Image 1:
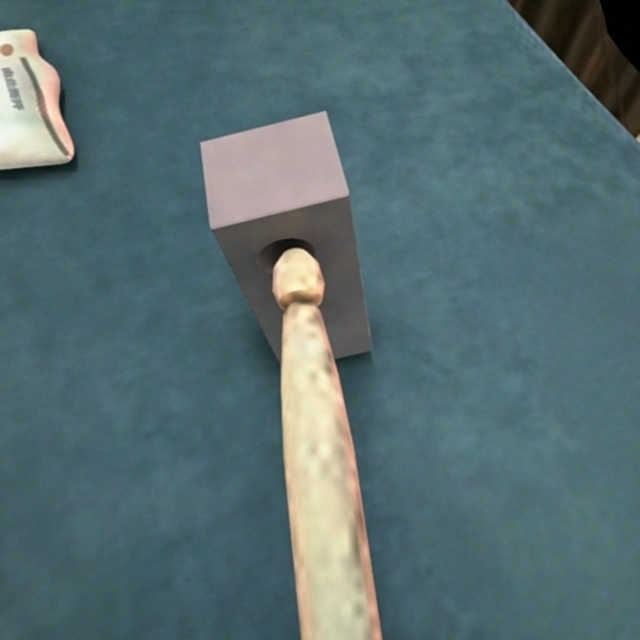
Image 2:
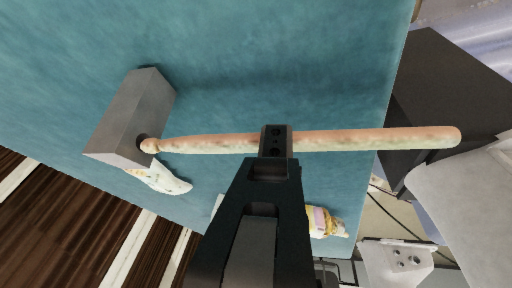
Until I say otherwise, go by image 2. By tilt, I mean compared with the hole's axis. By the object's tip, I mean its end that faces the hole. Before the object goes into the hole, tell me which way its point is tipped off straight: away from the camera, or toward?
Toward
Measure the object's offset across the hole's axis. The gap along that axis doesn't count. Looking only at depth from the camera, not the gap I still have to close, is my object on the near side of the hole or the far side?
It's on the near side.
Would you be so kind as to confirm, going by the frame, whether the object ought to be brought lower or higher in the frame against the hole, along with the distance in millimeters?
Higher, 3.0 mm
